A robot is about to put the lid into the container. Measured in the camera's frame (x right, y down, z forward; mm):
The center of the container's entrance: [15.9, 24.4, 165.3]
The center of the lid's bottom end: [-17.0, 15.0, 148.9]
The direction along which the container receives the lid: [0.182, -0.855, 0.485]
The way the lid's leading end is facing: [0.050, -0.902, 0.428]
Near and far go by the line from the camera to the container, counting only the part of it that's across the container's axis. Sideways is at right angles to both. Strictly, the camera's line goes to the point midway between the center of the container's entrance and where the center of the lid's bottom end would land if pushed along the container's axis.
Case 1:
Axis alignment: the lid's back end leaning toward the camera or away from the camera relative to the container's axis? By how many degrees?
Away, 3.6°
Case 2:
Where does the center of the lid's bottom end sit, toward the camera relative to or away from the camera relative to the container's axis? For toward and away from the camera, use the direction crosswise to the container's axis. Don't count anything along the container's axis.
Toward
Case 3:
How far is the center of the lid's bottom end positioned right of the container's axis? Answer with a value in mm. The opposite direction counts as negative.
-33.7
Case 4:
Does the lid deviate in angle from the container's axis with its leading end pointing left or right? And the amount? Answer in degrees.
Left, 7.9°
